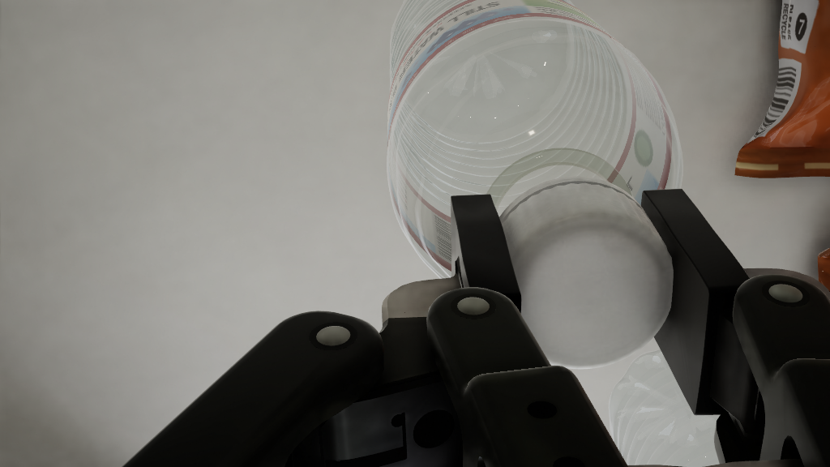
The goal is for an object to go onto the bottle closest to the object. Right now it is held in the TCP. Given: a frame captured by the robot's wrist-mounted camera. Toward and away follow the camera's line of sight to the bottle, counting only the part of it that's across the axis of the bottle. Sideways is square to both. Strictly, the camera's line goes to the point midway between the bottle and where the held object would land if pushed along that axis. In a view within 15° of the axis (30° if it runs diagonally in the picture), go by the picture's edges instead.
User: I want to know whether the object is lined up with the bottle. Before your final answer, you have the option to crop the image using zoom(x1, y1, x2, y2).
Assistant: zoom(400, 70, 700, 370)
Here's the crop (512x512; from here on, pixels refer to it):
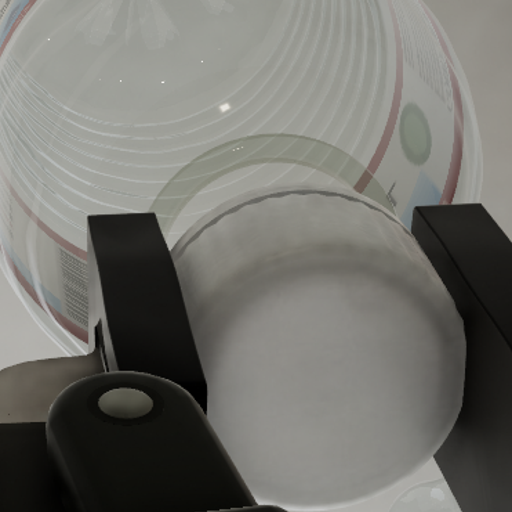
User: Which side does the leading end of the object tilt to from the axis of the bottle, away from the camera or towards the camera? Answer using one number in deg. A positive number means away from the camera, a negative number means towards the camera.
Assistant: -1
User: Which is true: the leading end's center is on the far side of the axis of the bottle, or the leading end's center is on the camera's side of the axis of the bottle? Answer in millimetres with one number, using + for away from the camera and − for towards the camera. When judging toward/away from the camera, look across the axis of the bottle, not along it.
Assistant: -1.9
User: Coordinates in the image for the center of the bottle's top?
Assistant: (270, 267)
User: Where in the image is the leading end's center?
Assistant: (291, 317)
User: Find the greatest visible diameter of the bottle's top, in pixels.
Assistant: 273
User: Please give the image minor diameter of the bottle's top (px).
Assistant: 247
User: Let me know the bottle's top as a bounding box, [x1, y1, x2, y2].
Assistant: [135, 137, 405, 389]
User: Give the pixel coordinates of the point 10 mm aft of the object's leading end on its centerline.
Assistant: (309, 360)
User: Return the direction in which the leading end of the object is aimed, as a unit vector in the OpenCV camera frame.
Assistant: [-0.03, -0.38, 0.92]
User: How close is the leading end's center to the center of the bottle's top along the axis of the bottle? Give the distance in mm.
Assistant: 18.1 mm
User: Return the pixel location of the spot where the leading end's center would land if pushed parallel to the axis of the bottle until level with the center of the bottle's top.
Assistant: (263, 253)
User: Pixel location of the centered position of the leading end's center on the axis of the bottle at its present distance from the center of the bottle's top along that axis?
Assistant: (299, 332)
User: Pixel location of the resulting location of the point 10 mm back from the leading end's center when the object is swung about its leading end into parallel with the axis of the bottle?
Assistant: (309, 359)
